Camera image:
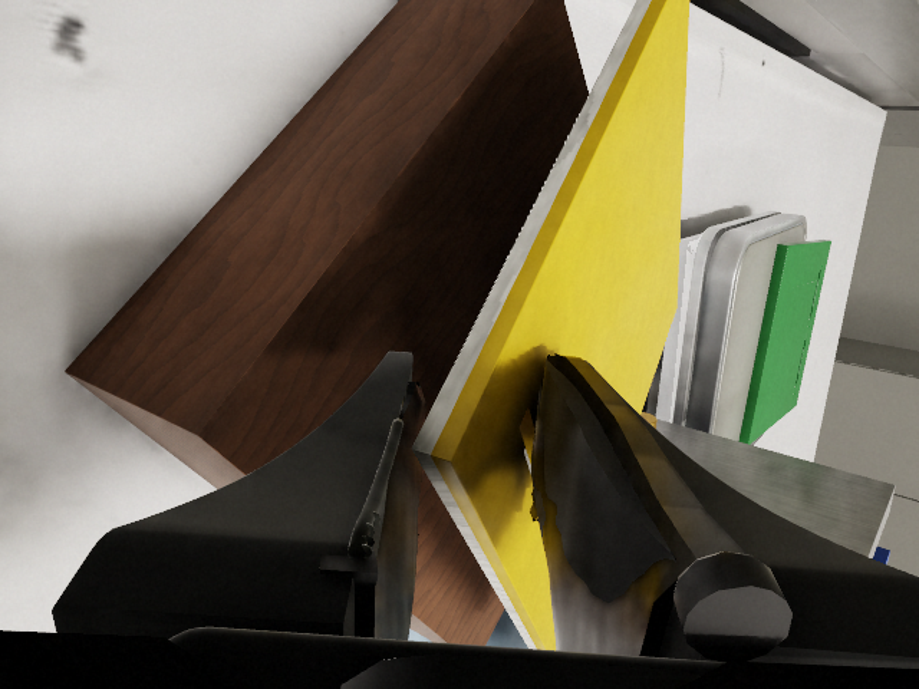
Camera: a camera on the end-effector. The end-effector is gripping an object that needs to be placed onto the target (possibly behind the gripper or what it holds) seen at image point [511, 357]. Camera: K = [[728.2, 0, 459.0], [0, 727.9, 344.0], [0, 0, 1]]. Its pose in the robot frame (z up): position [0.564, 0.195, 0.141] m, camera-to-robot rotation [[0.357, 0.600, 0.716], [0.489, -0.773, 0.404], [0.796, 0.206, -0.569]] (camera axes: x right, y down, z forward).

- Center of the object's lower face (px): (589, 344)
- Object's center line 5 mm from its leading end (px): (610, 349)
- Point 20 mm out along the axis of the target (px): (580, 374)
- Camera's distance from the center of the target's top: 18.9 cm
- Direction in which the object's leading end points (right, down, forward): [-0.89, -0.22, 0.40]
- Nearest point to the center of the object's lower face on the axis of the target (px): (592, 377)
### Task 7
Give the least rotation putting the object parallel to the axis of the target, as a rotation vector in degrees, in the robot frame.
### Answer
[6, -10, 0]
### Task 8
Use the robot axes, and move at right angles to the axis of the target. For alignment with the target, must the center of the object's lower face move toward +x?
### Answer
Yes
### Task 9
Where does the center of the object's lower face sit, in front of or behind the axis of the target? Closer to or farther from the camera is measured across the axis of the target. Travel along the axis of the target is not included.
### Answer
In front
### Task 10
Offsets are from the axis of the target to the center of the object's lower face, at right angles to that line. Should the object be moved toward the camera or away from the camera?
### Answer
away from the camera
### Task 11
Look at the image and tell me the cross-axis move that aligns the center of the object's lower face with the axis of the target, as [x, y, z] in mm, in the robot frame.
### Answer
[9.1, -3.3, 0.0]
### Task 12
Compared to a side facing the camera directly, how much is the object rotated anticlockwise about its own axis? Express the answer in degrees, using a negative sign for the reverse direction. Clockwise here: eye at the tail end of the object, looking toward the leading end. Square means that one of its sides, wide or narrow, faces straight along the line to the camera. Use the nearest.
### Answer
-32.4
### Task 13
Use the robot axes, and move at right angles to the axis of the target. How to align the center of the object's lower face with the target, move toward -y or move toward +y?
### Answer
-y
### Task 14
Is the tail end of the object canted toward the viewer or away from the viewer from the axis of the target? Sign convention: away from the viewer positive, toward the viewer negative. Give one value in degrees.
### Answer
11.4
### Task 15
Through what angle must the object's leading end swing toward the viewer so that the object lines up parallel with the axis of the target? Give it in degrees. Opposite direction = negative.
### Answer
-11.4
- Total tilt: 11.4°
